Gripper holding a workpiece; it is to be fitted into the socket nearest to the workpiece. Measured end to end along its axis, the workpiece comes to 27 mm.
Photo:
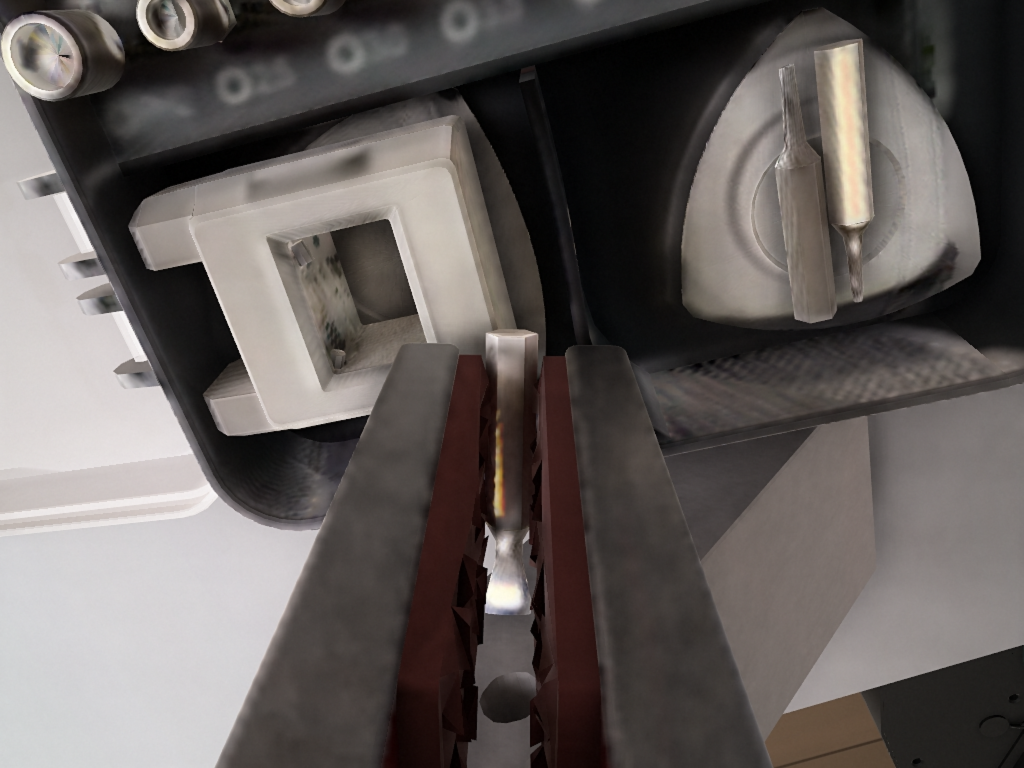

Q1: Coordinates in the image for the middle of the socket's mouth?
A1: (511, 696)

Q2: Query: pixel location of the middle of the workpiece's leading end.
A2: (507, 613)

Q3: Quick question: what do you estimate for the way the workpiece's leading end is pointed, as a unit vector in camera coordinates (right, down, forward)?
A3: [-0.02, 0.97, 0.24]

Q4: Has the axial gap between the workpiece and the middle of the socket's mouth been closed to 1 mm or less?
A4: No

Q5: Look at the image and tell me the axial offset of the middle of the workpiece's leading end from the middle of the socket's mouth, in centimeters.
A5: 0.85 cm

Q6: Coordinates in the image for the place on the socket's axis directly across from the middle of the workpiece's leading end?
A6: (489, 632)

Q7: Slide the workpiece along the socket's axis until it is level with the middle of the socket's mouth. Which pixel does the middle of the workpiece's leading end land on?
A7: (528, 677)

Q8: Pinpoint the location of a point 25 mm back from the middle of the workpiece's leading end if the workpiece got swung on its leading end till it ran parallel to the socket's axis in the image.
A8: (436, 384)

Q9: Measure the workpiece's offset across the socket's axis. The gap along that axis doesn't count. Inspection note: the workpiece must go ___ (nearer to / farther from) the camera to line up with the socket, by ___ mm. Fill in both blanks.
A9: Nearer to, 1.7 mm

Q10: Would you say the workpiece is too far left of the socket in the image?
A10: No

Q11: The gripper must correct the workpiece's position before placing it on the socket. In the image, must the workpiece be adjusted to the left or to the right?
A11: To the left

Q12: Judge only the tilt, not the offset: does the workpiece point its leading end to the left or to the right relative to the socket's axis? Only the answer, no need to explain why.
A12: Left

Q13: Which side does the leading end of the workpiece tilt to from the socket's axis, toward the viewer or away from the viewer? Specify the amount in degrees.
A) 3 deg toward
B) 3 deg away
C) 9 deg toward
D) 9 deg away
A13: C

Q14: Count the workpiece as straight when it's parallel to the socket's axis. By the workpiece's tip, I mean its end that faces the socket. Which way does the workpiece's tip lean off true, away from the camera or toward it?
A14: Toward
